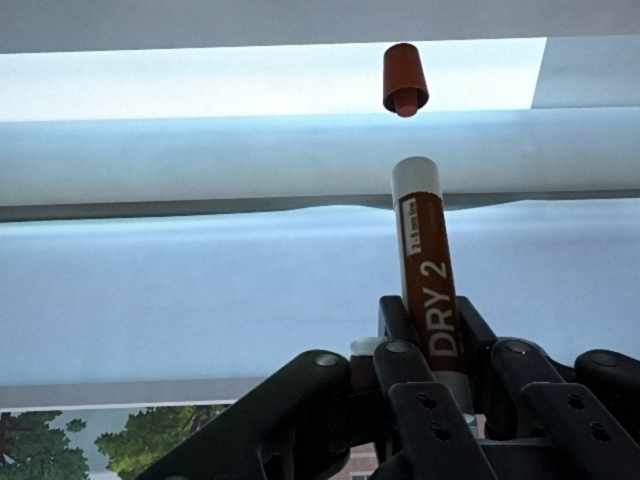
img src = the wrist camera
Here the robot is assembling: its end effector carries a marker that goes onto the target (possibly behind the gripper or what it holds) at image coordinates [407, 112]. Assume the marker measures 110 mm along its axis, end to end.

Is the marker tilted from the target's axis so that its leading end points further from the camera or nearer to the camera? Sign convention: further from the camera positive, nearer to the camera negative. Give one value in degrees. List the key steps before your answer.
If it were straight, the marker would be seen about 63° from end-on
It's seen about 49° from end-on
Its rear end leans 63 - 49 = 14° nearer to the camera, so its leading end points further from the camera
Answer: +14
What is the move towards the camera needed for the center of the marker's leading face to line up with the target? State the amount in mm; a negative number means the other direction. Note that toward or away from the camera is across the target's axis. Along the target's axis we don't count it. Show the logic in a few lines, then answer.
Leading end at [414, 171], target at [407, 112]
Gap along the axis ≈ 28.8 mm
Pushed straight on, it lands at [406, 106]
Its miss has a component of 5.1 px nearer to the camera
Scale that way ≈ 1.41 px/mm
Offset = 5.1 / 1.41 = 3.6 mm
Answer: -3.6
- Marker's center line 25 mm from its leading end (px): [420, 225]
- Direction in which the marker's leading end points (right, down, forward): [0.01, -0.83, 0.55]
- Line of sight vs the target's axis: 57 degrees
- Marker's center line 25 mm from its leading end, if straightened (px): [421, 233]
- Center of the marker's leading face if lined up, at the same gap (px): [414, 175]
